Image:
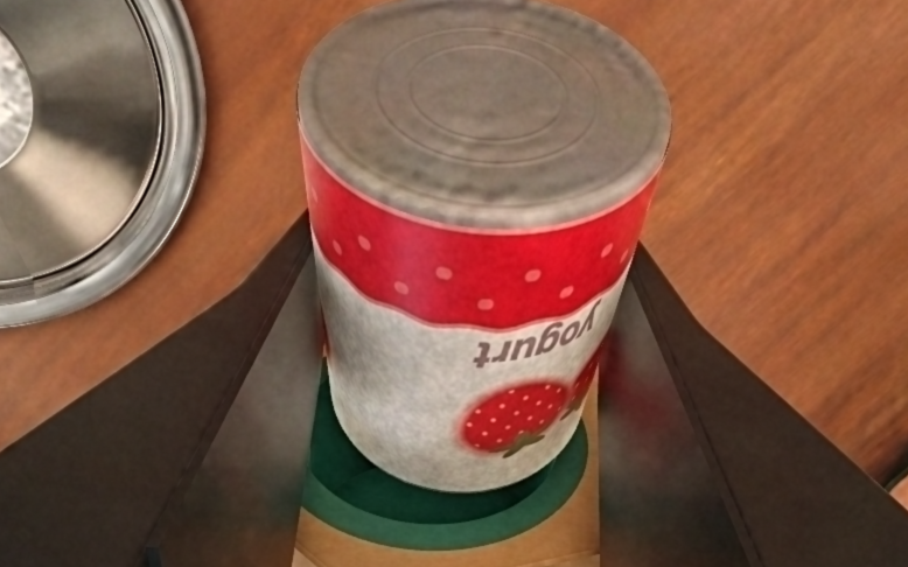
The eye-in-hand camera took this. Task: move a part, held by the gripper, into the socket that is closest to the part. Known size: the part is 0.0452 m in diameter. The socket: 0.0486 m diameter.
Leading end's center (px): (458, 383)
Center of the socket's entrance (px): (430, 426)
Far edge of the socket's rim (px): (437, 350)
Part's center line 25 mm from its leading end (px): (467, 290)
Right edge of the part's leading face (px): (581, 393)
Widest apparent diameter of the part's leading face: 249 px
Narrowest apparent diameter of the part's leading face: 201 px
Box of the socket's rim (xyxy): [298, 350, 557, 524]
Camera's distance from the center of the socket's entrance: 15.4 cm
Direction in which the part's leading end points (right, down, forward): [-0.07, 0.59, 0.80]
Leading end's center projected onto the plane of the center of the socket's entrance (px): (454, 428)
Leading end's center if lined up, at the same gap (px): (433, 381)
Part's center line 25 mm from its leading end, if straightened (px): (469, 262)

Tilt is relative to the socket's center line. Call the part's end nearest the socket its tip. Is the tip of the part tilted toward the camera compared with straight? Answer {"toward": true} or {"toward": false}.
{"toward": false}

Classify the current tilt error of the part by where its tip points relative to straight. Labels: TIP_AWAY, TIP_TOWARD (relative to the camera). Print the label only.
TIP_AWAY
